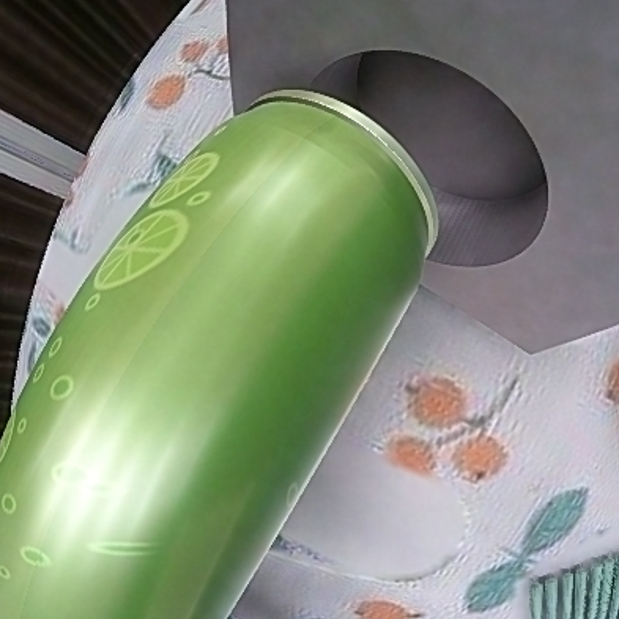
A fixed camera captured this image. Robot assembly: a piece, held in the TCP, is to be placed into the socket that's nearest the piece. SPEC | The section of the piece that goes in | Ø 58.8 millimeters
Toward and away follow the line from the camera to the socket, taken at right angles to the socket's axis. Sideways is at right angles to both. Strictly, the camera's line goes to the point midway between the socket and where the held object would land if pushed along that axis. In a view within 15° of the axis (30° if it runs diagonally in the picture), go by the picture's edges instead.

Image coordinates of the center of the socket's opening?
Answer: [411, 177]
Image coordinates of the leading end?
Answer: [331, 188]
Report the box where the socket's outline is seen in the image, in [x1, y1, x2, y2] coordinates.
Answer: [298, 50, 548, 266]
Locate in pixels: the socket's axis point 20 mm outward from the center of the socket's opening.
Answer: [366, 242]
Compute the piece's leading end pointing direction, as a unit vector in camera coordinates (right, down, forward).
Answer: [0.48, -0.80, 0.36]
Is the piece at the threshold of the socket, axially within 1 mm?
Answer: no
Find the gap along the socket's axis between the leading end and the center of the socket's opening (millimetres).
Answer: 6.1 mm
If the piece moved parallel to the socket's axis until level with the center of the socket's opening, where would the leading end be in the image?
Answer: [345, 172]
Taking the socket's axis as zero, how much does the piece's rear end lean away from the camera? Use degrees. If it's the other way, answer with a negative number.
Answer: 1.2
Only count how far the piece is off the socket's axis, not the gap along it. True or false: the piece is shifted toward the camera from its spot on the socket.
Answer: False
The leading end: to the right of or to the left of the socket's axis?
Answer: left
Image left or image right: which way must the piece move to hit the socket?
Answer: Image right
